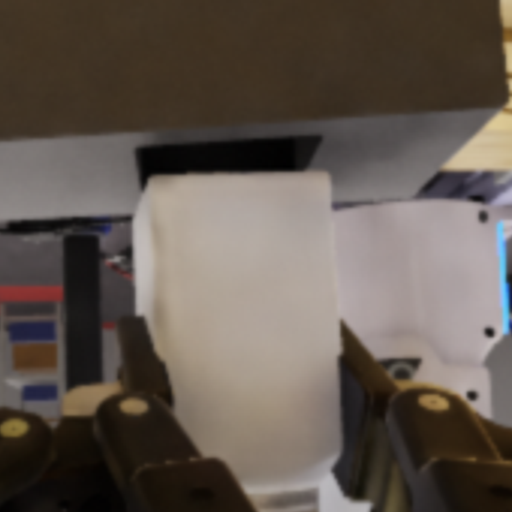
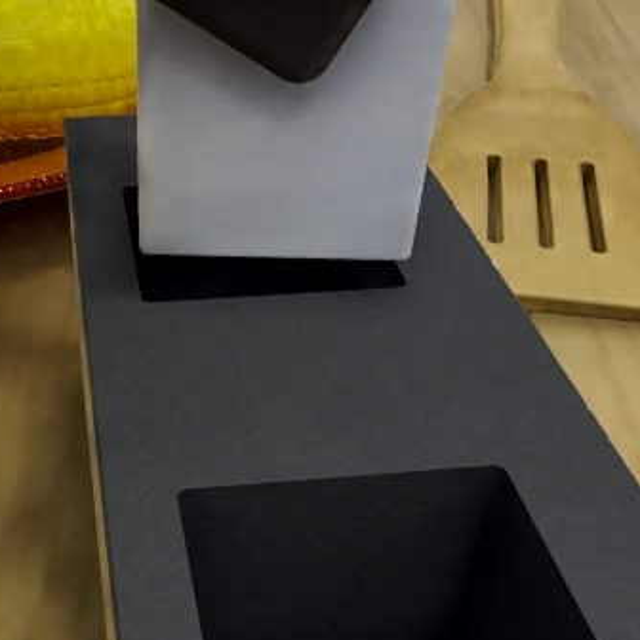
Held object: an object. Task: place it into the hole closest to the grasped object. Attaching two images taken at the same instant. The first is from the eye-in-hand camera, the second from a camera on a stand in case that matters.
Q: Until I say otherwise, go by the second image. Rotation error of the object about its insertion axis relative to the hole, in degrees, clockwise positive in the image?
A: +8
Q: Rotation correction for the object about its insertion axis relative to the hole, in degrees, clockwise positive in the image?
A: -8
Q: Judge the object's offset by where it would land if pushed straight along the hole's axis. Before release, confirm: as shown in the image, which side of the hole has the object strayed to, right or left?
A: Right
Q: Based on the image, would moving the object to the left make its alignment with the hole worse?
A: No
